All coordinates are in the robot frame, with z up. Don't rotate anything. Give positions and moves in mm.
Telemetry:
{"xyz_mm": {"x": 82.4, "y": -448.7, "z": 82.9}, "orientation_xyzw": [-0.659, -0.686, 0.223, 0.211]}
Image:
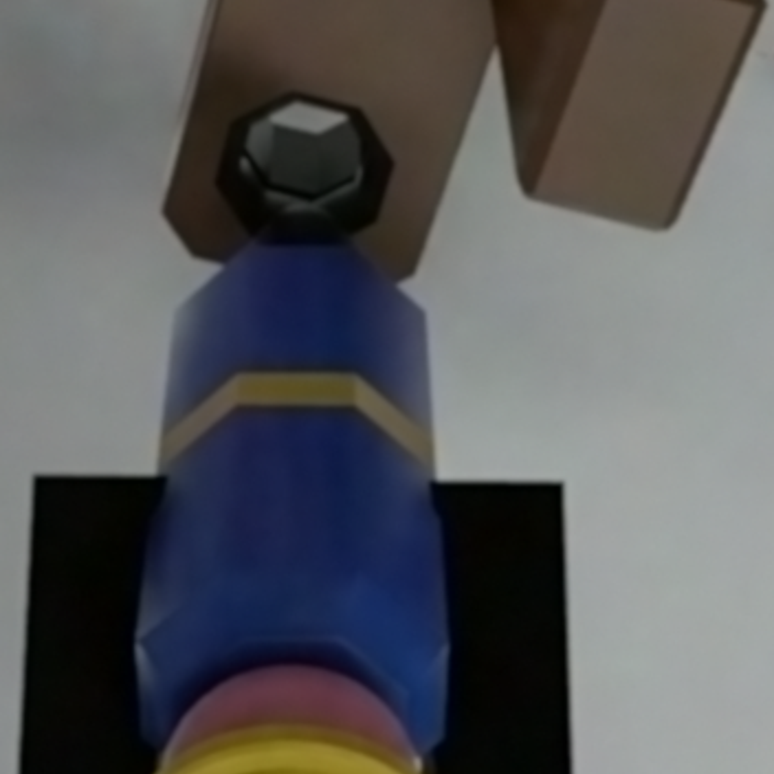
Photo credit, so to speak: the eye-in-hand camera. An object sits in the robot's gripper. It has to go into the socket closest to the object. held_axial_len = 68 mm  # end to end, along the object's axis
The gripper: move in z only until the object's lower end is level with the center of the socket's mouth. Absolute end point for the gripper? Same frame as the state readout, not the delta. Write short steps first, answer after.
Now at {"x": 82.4, "y": -448.7, "z": 82.9}
Move by {"x": 0.0, "y": 0.0, "z": -2.4}
x: 82.4 + 0.0 = 82.4
y: -448.7 + 0.0 = -448.7
z: 82.9 - 2.4 = 80.5
Answer: {"x": 82.4, "y": -448.7, "z": 80.5}
